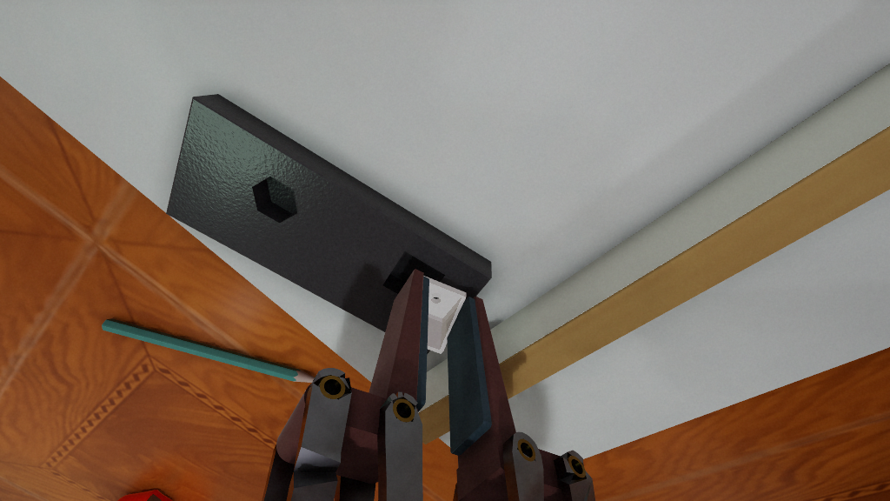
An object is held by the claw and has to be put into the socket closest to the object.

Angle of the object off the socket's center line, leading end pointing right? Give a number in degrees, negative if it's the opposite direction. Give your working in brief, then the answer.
Leading end at (434, 298)
10 mm back along its center line: (432, 315)
If it were straight, that would be at (431, 311)
The difference has a component of 2.2 px right
At about 2.29 px/mm, that's 2.2 / 2.29 = 1.0 mm
Its rear end leans asin(1.0 / 10) = 6° that way, so its leading end points left
=> -6

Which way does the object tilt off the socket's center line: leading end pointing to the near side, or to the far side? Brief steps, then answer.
If it were straight, the object would be seen about 36° from end-on
It's seen about 50° from end-on
Its rear end leans 50 - 36 = 14° to the far side, so its leading end points to the near side
=> Near side

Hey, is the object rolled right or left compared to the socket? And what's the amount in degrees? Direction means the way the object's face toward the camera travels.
Left, 4°

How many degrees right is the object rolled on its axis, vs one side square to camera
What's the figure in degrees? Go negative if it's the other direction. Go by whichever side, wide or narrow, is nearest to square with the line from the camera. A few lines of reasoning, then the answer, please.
Across its leading end, its midline runs from (413, 290) to (454, 306)
Square to the camera, that would run from (411, 295) to (457, 301)
So it's rolled about 22° right
=> 22

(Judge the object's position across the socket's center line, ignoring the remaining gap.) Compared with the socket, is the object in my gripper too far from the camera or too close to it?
It's too far from the camera.

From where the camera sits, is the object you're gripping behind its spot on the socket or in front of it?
Behind

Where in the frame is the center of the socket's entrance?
(413, 280)

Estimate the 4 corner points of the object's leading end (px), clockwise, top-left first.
(424, 275), (466, 292), (444, 318), (404, 303)

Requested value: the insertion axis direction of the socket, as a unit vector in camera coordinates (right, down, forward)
[0.11, -0.46, 0.88]

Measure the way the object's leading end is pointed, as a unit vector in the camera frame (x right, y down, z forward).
[0.07, -0.66, 0.75]

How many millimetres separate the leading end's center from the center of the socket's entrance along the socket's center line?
7.1 mm

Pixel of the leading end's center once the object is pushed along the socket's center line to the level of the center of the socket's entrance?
(436, 289)
